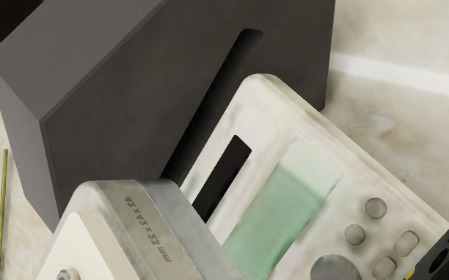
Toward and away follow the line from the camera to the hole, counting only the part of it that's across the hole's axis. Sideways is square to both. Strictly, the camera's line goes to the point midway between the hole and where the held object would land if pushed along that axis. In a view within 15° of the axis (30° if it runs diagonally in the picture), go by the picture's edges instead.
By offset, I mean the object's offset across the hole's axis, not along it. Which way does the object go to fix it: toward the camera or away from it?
Away from the camera, 3.0 mm.

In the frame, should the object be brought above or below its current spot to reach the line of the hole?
Above
